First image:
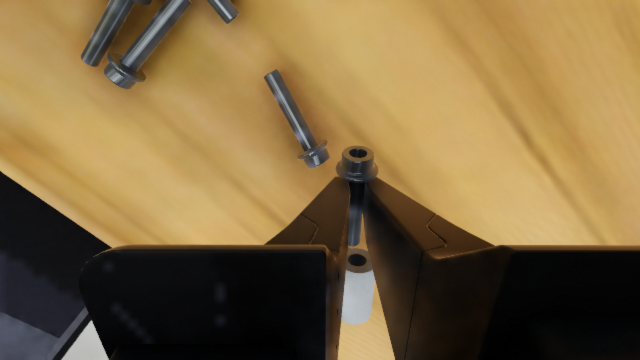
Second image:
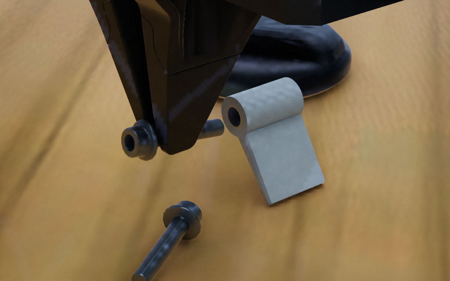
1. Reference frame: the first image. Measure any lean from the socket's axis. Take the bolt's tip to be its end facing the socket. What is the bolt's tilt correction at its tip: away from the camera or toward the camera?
The tip needs 10° toward the camera.
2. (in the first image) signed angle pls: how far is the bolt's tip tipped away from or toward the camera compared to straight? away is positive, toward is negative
+10°
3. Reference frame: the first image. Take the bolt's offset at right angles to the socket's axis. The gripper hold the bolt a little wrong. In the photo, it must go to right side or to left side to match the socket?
Right side
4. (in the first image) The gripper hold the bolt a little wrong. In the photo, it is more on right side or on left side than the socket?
Left side
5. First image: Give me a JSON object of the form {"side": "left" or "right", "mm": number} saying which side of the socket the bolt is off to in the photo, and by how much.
{"side": "left", "mm": 2}
